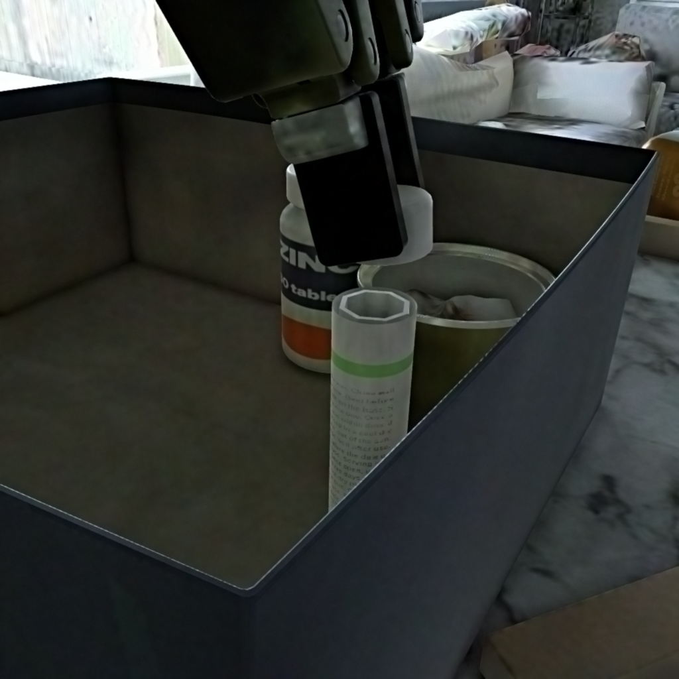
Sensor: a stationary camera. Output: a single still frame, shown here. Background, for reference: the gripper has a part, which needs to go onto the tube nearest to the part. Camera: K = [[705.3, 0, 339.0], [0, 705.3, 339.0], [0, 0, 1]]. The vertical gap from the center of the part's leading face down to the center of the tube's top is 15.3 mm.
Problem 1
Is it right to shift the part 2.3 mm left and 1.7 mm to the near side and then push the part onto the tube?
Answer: No. Swing the part's tail end 5 deg right, pivoting on its bottom. Then make that move, and guide it straight on.

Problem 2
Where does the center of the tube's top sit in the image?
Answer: (374, 304)

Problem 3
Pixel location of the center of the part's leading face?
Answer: (386, 248)

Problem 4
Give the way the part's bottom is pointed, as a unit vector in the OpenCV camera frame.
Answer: [0.06, 0.89, 0.46]

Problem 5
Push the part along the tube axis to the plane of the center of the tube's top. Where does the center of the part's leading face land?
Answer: (383, 302)
